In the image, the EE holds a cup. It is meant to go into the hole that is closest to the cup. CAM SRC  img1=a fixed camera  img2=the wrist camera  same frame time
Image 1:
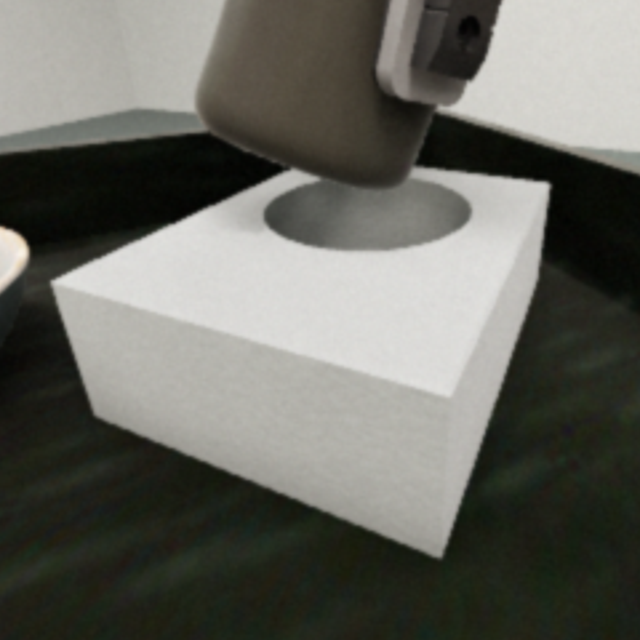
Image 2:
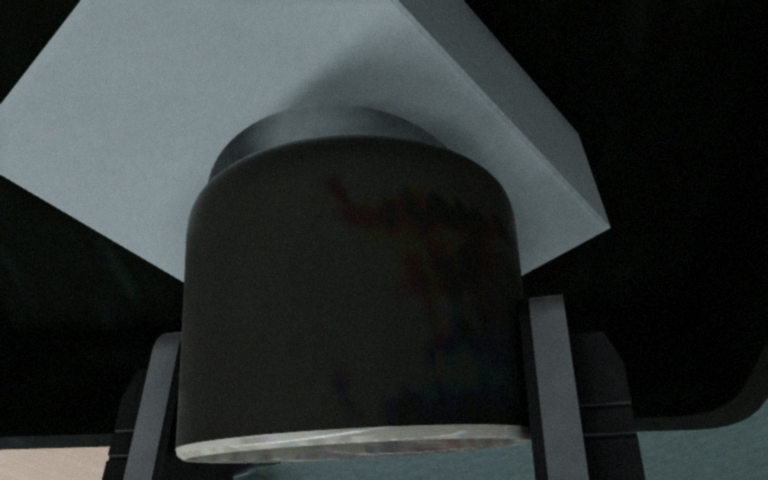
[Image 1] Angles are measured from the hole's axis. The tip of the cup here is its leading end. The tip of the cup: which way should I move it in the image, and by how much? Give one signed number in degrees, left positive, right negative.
-23°
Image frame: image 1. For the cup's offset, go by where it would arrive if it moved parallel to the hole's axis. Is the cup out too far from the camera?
No
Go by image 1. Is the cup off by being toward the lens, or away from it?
Toward the lens, 1.7 mm.
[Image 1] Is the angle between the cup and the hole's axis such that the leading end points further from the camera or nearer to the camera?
Nearer
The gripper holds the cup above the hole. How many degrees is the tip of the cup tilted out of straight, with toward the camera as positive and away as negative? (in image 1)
+11°
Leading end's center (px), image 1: (299, 160)
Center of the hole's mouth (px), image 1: (369, 206)
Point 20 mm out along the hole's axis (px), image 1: (367, 135)
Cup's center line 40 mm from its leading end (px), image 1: (351, 9)
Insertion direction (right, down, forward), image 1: [0.00, 0.91, 0.42]
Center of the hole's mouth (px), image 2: (341, 217)
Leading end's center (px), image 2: (352, 199)
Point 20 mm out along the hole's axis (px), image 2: (335, 286)
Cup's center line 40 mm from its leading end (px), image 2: (361, 424)
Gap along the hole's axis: 14.3 mm
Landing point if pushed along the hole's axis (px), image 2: (355, 151)
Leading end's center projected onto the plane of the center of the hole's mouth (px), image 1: (303, 211)
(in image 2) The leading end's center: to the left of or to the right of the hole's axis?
Right
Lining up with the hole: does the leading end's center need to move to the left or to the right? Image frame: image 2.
Left
